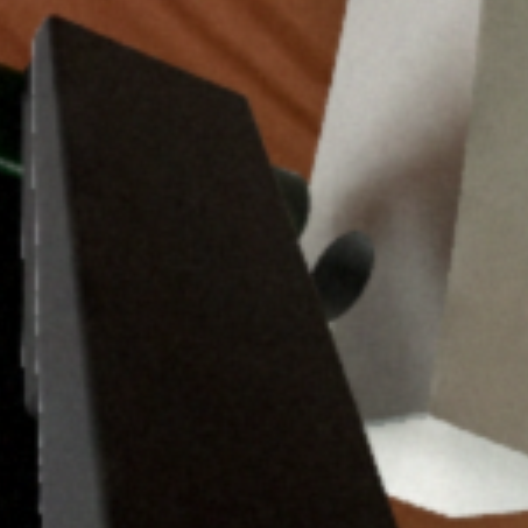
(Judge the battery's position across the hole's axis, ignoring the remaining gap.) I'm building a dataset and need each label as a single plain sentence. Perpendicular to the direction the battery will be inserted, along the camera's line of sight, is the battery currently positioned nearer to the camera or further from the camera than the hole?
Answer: It is positioned further from the camera.
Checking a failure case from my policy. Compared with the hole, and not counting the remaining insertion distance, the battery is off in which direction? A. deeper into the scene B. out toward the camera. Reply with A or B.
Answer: A
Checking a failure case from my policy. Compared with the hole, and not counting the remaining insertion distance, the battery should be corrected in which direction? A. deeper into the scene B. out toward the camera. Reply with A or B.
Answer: B
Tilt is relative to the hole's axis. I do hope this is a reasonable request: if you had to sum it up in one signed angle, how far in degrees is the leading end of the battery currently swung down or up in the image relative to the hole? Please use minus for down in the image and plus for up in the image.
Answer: +9°
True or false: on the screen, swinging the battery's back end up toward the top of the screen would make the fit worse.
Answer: False
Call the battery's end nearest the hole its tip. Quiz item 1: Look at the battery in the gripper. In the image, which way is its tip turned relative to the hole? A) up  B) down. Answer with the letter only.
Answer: A
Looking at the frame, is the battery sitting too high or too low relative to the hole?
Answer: Too high
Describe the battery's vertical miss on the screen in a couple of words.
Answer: Too far up
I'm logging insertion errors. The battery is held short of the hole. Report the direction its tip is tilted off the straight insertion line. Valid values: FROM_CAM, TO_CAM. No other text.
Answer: FROM_CAM
